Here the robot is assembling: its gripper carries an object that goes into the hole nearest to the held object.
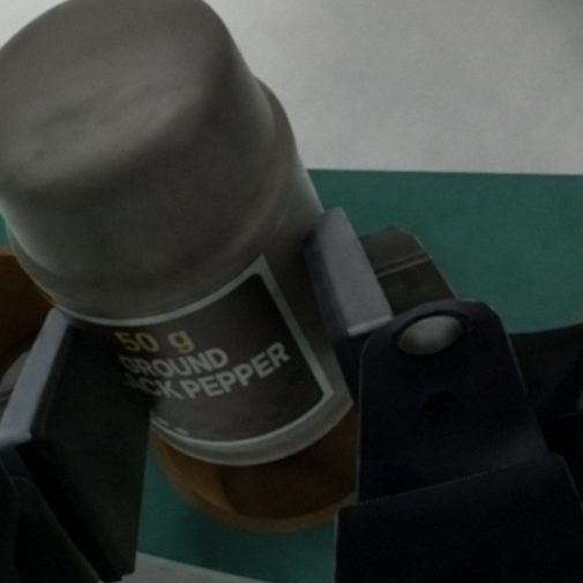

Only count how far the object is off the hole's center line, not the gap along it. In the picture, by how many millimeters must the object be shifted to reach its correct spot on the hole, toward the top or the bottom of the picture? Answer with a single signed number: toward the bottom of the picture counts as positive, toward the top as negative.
+3 mm
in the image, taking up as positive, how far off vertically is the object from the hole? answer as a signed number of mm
+3 mm
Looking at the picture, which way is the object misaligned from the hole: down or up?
Up
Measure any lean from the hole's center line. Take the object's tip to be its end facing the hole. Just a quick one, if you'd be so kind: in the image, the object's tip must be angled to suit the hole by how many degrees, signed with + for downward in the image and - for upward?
-2°
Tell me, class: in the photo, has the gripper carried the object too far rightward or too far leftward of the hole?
It has carried it too far leftward.
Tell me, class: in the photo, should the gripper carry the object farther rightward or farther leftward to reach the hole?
It should carry it farther rightward.
